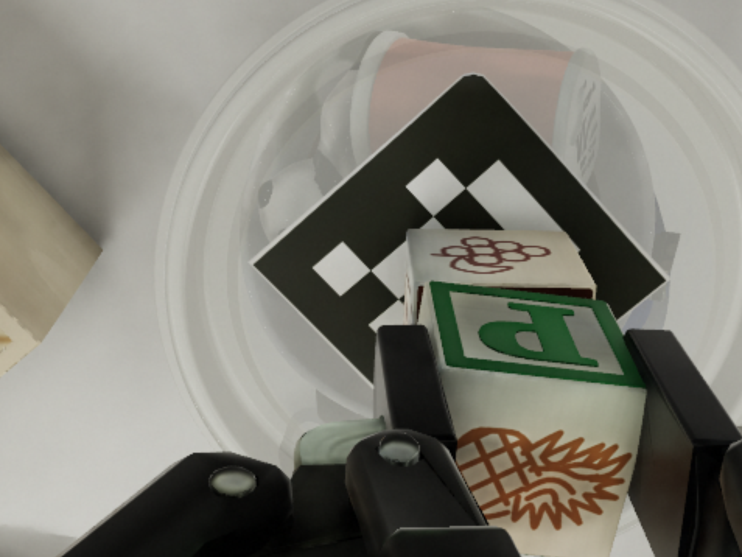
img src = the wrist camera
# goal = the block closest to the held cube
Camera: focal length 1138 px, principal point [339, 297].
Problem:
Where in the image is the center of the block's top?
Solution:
[500, 367]
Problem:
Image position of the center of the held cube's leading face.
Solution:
[499, 370]
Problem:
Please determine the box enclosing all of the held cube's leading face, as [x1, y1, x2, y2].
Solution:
[396, 277, 608, 456]
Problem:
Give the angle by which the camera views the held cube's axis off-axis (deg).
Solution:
29 degrees
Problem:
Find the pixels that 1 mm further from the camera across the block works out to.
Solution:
5.5
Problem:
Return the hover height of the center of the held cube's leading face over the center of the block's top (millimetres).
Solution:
2.3 mm
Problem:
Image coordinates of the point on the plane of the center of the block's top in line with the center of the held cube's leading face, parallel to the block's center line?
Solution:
[498, 364]
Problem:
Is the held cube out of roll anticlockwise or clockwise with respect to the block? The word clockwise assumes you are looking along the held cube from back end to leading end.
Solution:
Clockwise
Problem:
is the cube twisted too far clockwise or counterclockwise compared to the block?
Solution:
clockwise
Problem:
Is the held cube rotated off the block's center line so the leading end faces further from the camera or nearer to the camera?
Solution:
Nearer
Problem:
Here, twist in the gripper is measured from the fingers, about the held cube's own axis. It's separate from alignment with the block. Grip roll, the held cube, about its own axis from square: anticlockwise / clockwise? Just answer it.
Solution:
Clockwise
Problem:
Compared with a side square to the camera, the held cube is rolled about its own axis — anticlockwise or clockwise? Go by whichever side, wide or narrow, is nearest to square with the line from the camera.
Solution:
Clockwise
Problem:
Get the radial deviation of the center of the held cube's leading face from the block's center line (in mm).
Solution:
0.6 mm
